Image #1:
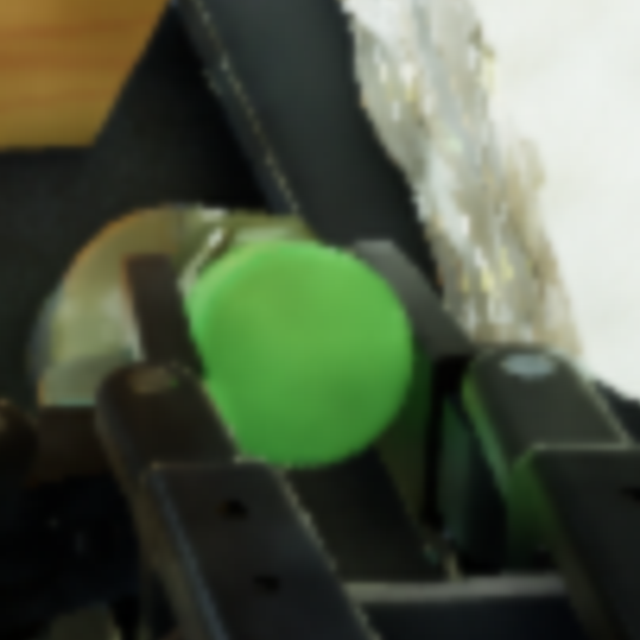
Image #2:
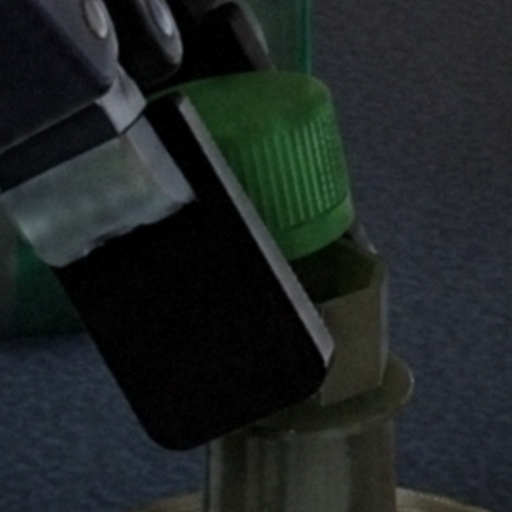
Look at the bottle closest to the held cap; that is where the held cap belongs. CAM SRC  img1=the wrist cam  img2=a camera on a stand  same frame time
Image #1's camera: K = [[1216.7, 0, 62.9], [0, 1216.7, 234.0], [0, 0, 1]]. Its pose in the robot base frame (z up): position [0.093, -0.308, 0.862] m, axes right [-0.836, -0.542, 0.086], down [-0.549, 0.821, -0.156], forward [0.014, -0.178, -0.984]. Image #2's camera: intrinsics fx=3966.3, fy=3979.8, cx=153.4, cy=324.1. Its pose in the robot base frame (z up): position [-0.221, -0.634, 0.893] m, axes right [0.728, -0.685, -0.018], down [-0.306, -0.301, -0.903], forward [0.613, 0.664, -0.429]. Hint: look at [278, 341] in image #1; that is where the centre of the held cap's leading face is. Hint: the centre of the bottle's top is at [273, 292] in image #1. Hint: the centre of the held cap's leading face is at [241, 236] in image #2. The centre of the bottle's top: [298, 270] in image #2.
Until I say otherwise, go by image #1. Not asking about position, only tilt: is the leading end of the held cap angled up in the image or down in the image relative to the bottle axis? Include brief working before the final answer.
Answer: Leading end at [278, 341]
10 mm back along its center line: [294, 351]
If it were straight, that would be at [299, 335]
The difference has a component of 13.7 px down in the image
At about 8.42 px/mm, that's 13.7 / 8.42 = 1.6 mm
Its back end leans asin(1.6 / 10) = 9° that way, so its leading end points up in the image
=> up
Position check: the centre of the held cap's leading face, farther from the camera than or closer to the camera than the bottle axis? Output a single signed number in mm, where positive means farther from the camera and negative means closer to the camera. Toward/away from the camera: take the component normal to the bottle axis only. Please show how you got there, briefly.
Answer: Image #1: leading end at [278, 341], bottle at [273, 292]
Image #2: leading end at [241, 236], bottle at [298, 270]
Let g be the gap along the axis, d the offset away from image #1's camera, and s the offset downward in image #1
s ≈ 6.2 mm
In image #1 it looks -2.0 mm out along the axis: 0.28 g + 0.96 d - 0.07 s = -2.0
In image #2 it looks 3.9 mm out along the axis: 0.91 g - 0.41 d - 0.05 s = 3.9
Solving: g = 3.4 mm, d = -2.6 mm
=> -2.6
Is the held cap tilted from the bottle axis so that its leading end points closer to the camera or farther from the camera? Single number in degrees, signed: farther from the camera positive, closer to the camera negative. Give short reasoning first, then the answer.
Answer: Leading end at [278, 341]
10 mm back along its center line: [294, 351]
If it were straight, that would be at [299, 335]
The difference has a component of 9.8 px closer to the camera
At about 8.09 px/mm, that's 9.8 / 8.09 = 1.2 mm
Its back end leans asin(1.2 / 10) = 7° that way, so its leading end points farther from the camera
=> 7
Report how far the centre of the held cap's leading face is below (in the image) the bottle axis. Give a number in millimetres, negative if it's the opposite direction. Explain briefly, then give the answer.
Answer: Leading end at [278, 341], bottle at [273, 292]
Gap along the axis ≈ 3.4 mm
Pushed straight on, it lands at [271, 343]
Its miss has a component of 47.3 px down in the image
Scale that way ≈ 7.67 px/mm
Offset = 47.3 / 7.67 = 6.2 mm
=> 6.2
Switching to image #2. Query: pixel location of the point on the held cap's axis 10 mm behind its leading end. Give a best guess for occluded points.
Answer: [224, 153]
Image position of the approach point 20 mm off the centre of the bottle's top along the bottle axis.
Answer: [297, 106]
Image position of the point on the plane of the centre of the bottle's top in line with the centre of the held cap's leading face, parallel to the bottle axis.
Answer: [241, 264]
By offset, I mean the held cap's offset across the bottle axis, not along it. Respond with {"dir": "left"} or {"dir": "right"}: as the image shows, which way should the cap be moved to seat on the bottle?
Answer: {"dir": "right"}
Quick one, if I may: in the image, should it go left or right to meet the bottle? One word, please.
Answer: right
